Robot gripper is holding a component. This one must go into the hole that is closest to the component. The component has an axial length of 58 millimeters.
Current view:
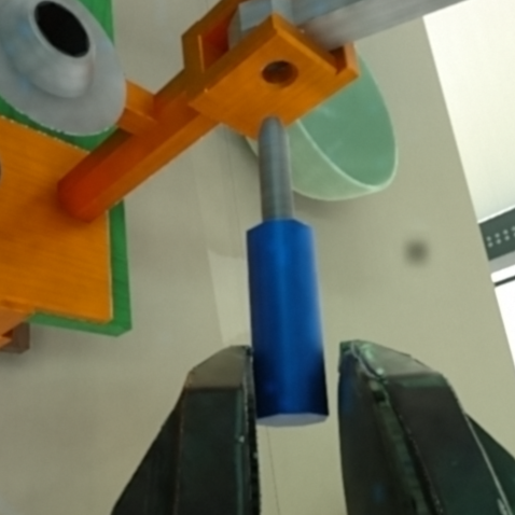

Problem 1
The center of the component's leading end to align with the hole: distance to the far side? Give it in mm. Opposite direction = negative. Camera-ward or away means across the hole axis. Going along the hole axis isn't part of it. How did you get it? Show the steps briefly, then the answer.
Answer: Leading end at [271, 120], hole at [278, 75]
Gap along the axis ≈ 11.6 mm
Pushed straight in, it lands at [264, 71]
Its miss has a component of 5.8 px to the near side
Scale that way ≈ 3.47 px/mm
Offset = 5.8 / 3.47 = 1.7 mm
=> 1.7
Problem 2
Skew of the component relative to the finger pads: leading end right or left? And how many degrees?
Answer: 0°
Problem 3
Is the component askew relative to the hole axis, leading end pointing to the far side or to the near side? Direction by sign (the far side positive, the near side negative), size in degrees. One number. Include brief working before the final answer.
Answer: If it were straight, the component would be seen about 54° from end-on
It's seen about 53° from end-on
Its rear end leans 54 - 53 = 1° to the near side, so its leading end points to the far side
=> 1
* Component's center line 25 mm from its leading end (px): [279, 237]
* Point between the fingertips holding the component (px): [284, 353]
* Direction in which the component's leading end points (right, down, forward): [-0.04, -0.95, 0.31]
